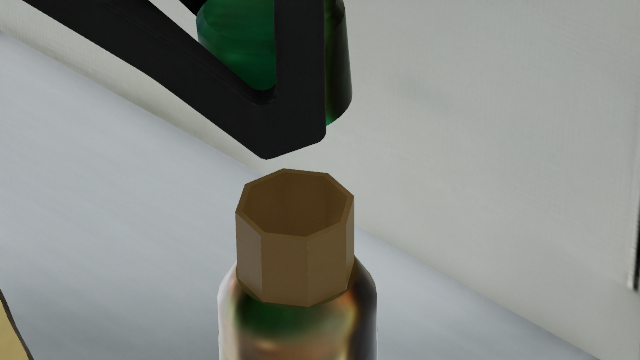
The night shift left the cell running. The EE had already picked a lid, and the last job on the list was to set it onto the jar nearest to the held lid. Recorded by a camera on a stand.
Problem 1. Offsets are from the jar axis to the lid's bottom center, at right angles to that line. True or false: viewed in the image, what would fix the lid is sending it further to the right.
True
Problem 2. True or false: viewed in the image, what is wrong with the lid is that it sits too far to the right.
False
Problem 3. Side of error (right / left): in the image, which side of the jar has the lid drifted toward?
Left
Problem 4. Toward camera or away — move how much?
3.7 mm away from the camera.
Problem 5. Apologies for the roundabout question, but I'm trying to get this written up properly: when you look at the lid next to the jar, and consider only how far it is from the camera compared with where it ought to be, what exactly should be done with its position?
Move it farther from the camera
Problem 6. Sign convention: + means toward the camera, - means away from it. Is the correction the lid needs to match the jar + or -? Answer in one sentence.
The correction is -.
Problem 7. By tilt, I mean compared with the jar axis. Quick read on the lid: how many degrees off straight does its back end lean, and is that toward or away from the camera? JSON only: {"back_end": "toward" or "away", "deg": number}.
{"back_end": "away", "deg": 4}
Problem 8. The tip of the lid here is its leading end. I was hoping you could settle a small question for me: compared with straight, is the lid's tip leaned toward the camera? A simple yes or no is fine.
Yes
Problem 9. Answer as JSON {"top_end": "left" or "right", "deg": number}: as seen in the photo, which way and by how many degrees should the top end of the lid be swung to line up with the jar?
{"top_end": "right", "deg": 3}
